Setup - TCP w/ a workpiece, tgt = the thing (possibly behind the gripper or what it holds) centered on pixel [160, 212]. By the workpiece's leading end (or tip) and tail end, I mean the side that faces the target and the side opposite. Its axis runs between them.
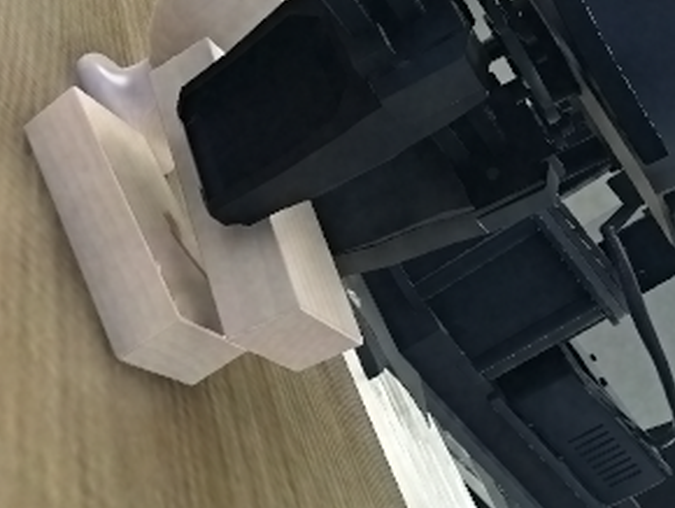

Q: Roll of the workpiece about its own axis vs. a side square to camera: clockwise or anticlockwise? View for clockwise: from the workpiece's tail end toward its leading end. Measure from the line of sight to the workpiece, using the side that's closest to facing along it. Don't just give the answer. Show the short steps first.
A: Across its leading end, its midline runs from x=182, y=102 to x=262, y=358
Square to the camera, that would run from x=148, y=87 to x=290, y=355
So it's rolled about 30° clockwise
Answer: clockwise

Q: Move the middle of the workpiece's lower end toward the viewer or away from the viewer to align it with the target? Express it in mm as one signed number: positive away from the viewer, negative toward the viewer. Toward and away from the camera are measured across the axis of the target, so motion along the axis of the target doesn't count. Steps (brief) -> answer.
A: Leading end at x=219, y=219, target at x=160, y=212
Gap along the axis ≈ 10.5 mm
Pushed straight on, it lands at x=177, y=249
Its miss has a component of 7.4 px toward the viewer
Scale that way ≈ 1.35 px/mm
Offset = 7.4 / 1.35 = 5.5 mm
Answer: +5.5

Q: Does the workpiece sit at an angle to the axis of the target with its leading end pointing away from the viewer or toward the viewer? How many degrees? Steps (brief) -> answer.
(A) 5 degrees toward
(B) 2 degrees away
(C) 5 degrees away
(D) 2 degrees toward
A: If it were straight, the workpiece would be seen about 77° from end-on
It's seen about 72° from end-on
Its tail end leans 77 - 72 = 5° toward the viewer, so its leading end points away from the viewer
Answer: C

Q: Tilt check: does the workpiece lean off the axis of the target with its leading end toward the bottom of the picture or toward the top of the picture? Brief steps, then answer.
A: Leading end at x=219, y=219
10 mm back along its center line: x=263, y=196
If it were straight, that would be at x=260, y=190
The difference has a component of 6.5 px toward the bottom of the picture
At about 5.18 px/mm, that's 6.5 / 5.18 = 1.3 mm
Its tail end leans asin(1.3 / 10) = 7° that way, so its leading end points toward the top of the picture
Answer: up
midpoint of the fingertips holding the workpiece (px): x=239, y=208
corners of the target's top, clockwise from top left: x=72, y=81, x=144, y=134, x=253, y=350, x=181, y=317
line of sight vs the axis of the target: 74 degrees
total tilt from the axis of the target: 9 degrees
